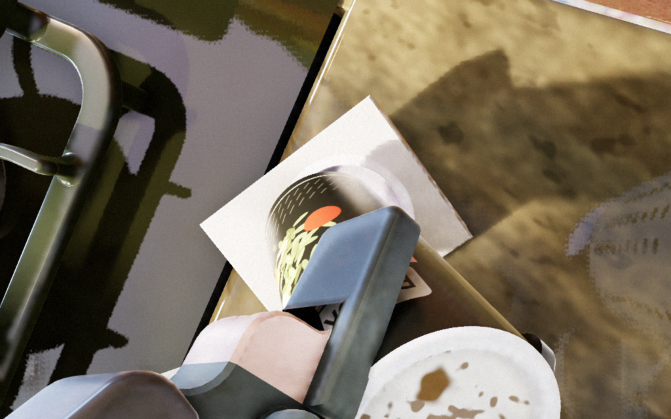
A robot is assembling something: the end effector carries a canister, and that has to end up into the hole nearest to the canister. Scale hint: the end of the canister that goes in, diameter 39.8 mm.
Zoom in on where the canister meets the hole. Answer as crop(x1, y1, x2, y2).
crop(120, 9, 530, 419)
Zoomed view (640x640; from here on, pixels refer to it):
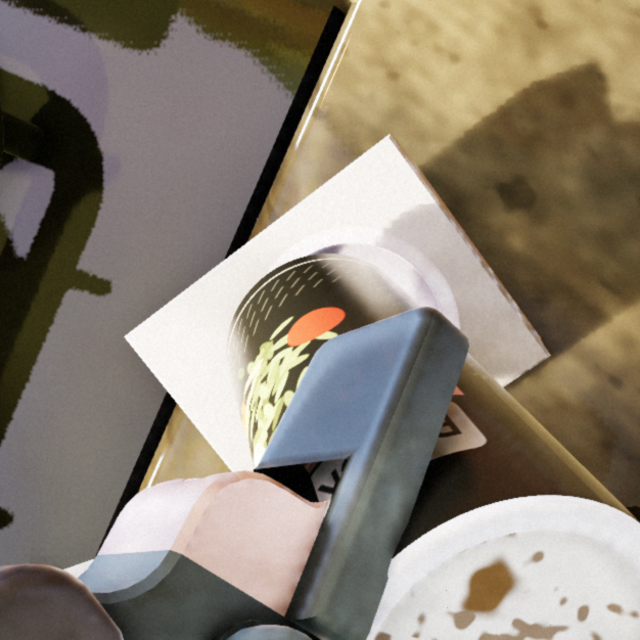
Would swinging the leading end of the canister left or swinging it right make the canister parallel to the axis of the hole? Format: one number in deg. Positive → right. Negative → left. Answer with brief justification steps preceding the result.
Leading end at (322, 347)
50 mm back along its center line: (393, 467)
If it were straight, that would be at (287, 433)
The difference has a component of 104.6 px right
At about 6.86 px/mm, that's 104.6 / 6.86 = 15.2 mm
Its rear end leans asin(15.2 / 50) = 18° that way, so its leading end points left
=> 18
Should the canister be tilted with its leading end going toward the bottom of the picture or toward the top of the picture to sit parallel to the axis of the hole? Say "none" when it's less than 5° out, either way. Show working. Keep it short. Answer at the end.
Leading end at (322, 347)
50 mm back along its center line: (393, 467)
If it were straight, that would be at (287, 433)
The difference has a component of 37.6 px toward the bottom of the picture
At about 6.49 px/mm, that's 37.6 / 6.49 = 5.8 mm
Its rear end leans asin(5.8 / 50) = 7° that way, so its leading end points toward the top of the picture
=> down
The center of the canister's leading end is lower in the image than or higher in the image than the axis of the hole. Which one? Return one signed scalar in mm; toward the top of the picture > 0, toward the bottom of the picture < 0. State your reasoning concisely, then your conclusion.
Leading end at (322, 347), hole at (354, 332)
Gap along the axis ≈ 19.1 mm
Pushed straight in, it lands at (331, 326)
Its miss has a component of 5.8 px toward the top of the picture
Scale that way ≈ 4.32 px/mm
Offset = 5.8 / 4.32 = 1.3 mm
=> 1.3
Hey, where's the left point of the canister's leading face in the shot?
(224, 356)
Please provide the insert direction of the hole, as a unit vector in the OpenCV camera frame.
[0.09, -0.21, 0.97]
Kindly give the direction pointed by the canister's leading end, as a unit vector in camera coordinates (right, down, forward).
[-0.22, -0.32, 0.92]
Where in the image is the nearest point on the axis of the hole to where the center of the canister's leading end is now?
(347, 354)
